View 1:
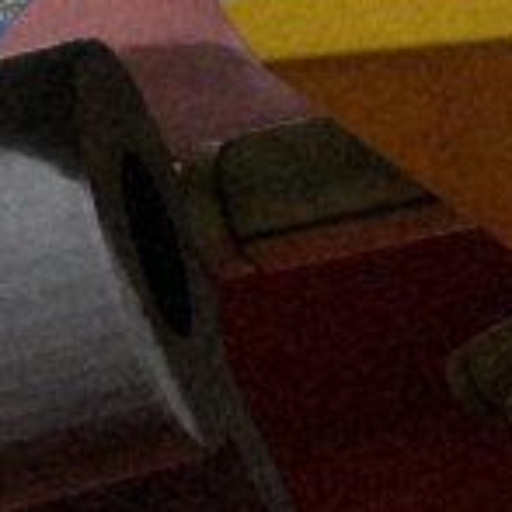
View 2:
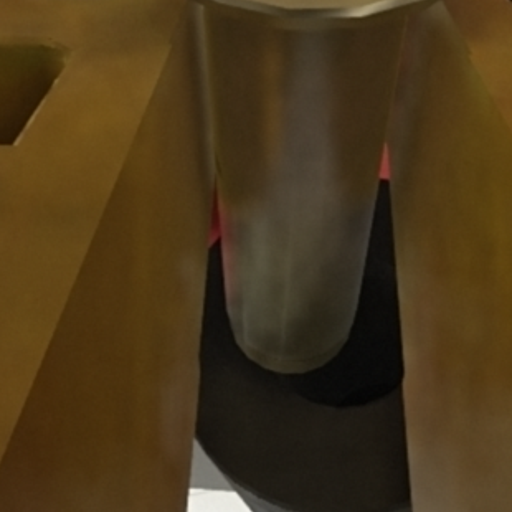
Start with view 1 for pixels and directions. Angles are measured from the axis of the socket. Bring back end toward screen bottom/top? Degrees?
Toward screen top, 2.0°
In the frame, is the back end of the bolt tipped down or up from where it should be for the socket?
down
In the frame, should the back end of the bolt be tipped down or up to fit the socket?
up
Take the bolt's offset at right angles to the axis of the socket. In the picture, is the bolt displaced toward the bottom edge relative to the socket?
No
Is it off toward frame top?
Yes
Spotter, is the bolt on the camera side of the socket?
No
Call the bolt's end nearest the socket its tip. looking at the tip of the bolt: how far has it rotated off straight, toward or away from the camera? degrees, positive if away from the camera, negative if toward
+11.3°
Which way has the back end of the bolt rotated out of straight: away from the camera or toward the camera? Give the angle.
Toward the camera, 11.3°
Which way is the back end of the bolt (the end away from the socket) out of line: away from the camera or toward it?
Toward it
